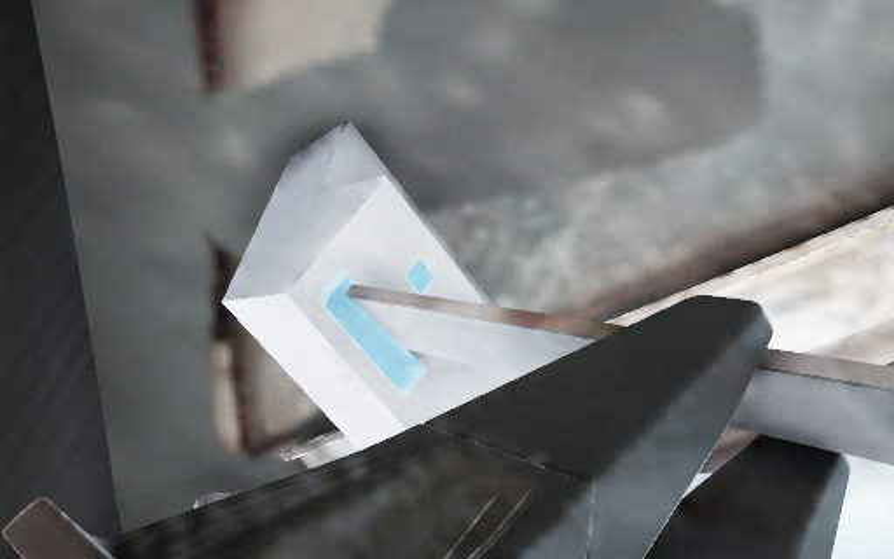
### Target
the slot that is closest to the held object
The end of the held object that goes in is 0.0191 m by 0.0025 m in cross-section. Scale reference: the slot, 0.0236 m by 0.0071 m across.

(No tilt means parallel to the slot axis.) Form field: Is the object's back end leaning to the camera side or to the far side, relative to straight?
The back end leans 3° to the camera side.
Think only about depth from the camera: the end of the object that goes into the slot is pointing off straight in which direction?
Away from the camera
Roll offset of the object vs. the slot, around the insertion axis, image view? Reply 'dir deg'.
ccw 11
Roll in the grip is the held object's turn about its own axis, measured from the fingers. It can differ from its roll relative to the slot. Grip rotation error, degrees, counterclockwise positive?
+11°
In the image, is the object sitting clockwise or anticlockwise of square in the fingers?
anticlockwise
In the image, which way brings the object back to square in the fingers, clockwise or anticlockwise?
clockwise
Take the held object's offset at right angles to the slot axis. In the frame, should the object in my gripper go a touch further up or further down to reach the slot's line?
down
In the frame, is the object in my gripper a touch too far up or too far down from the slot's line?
up
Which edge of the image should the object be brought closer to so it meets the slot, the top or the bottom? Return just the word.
bottom
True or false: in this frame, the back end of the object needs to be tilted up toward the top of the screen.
True
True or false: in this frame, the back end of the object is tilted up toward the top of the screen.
False
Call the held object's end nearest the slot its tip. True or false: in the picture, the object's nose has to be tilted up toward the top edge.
False
